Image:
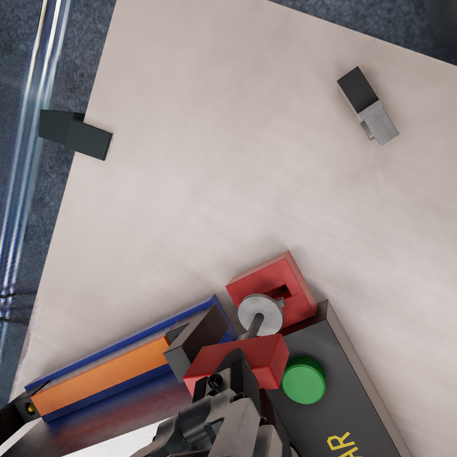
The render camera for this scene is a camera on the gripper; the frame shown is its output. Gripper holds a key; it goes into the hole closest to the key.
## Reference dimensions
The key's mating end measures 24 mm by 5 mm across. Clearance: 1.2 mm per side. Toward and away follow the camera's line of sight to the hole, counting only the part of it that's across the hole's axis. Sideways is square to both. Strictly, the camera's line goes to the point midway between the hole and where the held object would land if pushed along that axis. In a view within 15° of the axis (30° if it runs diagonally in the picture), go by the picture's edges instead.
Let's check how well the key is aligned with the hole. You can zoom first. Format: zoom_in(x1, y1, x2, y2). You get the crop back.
zoom_in(240, 260, 340, 360)
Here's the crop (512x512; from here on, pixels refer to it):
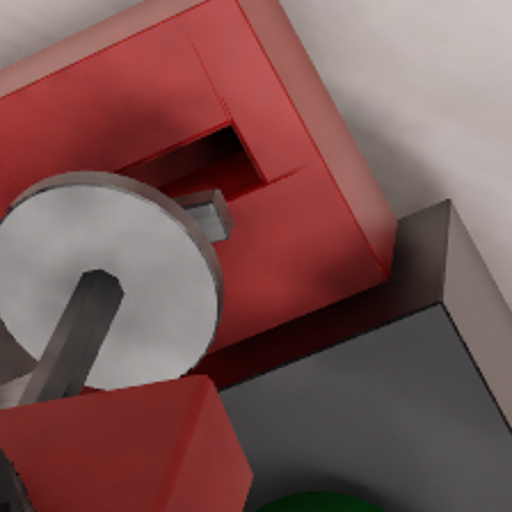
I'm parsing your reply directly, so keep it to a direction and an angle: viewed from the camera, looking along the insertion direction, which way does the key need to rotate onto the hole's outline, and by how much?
counterclockwise 8°
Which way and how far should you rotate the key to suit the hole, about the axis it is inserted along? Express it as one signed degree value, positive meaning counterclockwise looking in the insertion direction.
+8°
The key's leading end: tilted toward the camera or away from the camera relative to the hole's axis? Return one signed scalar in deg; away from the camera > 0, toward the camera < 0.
-10
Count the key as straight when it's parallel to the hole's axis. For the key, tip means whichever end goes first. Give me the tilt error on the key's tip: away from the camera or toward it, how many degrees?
Toward the camera, 10°
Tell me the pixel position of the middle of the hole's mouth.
(145, 198)
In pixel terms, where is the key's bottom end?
(134, 218)
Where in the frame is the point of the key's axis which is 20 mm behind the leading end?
(88, 316)
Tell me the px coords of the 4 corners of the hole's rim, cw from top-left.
(31, 213), (231, 123), (263, 182), (62, 269)
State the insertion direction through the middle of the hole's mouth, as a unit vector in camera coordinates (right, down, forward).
[0.27, -0.19, 0.94]
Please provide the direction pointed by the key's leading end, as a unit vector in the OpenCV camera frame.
[0.33, -0.35, 0.88]
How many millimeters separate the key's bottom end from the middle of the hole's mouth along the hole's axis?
6.2 mm
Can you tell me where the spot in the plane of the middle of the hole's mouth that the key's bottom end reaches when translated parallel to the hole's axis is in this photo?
(143, 199)
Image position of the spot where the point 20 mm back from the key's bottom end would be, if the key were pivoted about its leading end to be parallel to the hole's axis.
(100, 288)
